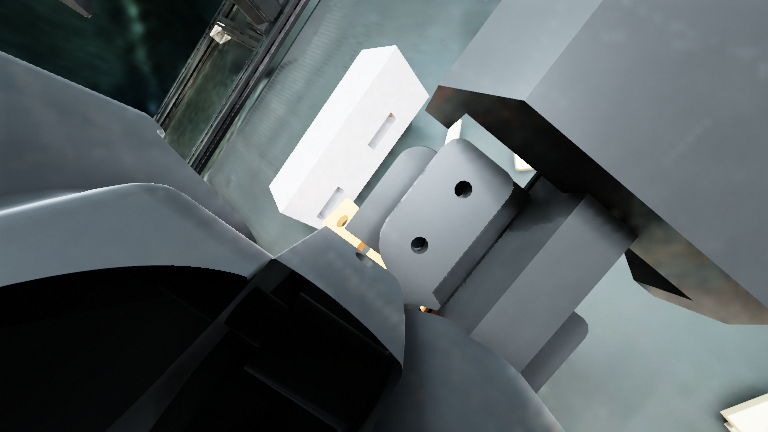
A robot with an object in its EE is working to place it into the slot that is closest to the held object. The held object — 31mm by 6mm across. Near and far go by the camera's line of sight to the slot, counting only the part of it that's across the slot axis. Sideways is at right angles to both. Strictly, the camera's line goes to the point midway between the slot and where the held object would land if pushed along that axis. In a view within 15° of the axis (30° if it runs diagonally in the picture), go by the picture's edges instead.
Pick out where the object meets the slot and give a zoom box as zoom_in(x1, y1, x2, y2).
zoom_in(270, 150, 400, 280)
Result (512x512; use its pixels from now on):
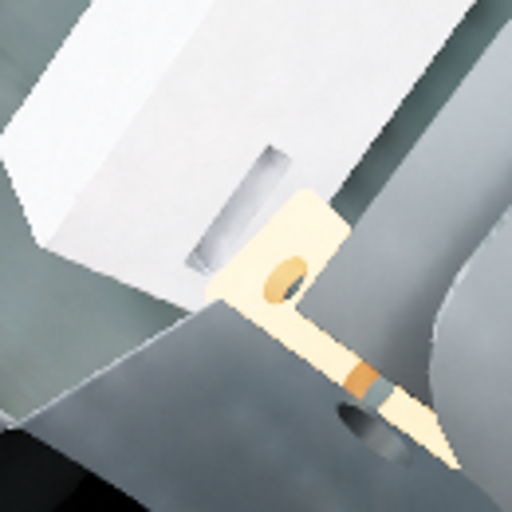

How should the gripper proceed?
Twist the object 10° counterclockwise, as seen from its tail end. Then guide it straight in.
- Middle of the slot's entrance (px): (238, 211)
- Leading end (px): (263, 243)
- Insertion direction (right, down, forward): [-0.51, -0.46, 0.73]
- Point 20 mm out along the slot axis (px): (272, 252)
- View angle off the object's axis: 34°
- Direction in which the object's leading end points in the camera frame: [-0.50, -0.46, 0.73]
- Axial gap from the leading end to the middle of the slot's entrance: 15 mm
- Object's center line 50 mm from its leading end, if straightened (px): (370, 374)
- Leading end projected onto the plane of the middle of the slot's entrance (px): (238, 213)
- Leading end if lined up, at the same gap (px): (263, 241)
